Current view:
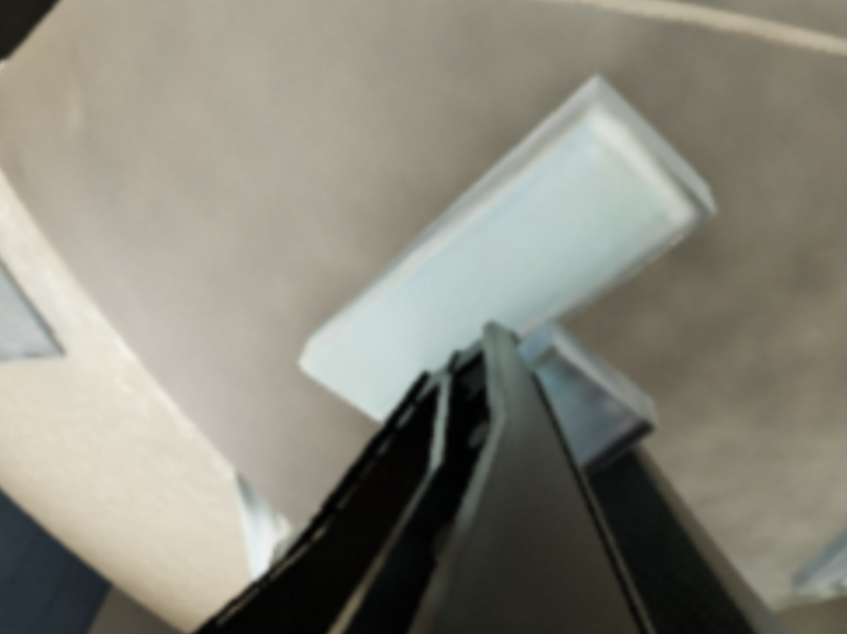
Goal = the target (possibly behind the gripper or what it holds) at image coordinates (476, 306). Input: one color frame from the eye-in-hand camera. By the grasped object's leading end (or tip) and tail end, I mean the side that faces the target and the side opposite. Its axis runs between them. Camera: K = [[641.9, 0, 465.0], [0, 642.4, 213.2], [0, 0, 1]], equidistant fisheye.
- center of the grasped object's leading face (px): [439, 488]
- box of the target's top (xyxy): [295, 95, 721, 434]
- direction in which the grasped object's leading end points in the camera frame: [0.06, -0.38, 0.92]
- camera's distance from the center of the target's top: 7.9 cm
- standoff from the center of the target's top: 9.8 mm
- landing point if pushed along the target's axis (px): [450, 435]
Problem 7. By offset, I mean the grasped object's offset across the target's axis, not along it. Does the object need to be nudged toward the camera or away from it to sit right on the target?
Toward it
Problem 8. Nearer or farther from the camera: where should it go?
nearer
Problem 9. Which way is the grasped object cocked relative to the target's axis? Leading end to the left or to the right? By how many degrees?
left, 4 deg
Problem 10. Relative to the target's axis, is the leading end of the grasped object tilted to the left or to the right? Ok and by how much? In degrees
left, 4 deg
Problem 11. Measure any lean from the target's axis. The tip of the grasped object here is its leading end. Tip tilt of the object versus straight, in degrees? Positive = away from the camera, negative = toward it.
+12°
